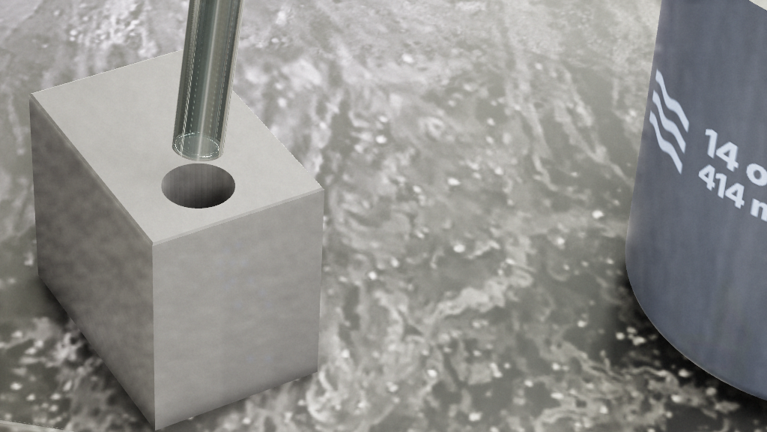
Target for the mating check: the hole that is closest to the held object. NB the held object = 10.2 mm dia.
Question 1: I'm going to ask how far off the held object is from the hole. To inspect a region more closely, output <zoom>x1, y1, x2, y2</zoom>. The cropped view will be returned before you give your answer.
<zoom>40, 10, 320, 290</zoom>
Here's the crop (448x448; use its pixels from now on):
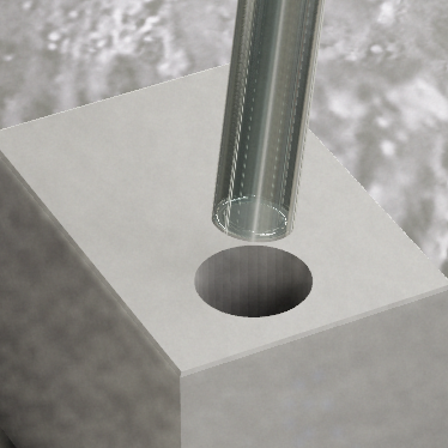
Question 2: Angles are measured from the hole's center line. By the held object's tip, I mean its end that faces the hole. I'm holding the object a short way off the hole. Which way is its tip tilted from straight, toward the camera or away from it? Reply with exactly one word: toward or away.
toward
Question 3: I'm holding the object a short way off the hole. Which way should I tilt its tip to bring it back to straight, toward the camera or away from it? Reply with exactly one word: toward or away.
away
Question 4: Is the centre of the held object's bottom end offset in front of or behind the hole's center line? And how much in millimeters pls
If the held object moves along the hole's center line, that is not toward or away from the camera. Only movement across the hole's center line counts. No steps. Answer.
behind, 3.8 mm
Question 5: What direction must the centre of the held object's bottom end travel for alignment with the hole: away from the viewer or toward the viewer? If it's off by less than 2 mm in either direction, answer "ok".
toward
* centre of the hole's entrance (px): [253, 280]
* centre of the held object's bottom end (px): [253, 219]
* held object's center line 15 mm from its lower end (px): [266, 112]
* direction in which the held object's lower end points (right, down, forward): [-0.15, 0.83, 0.53]
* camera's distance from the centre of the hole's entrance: 48.2 cm
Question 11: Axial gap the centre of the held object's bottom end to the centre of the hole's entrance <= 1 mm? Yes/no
no
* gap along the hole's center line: 6.4 mm
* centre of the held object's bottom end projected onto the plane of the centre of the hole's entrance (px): [253, 262]
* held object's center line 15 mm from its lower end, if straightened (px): [252, 118]
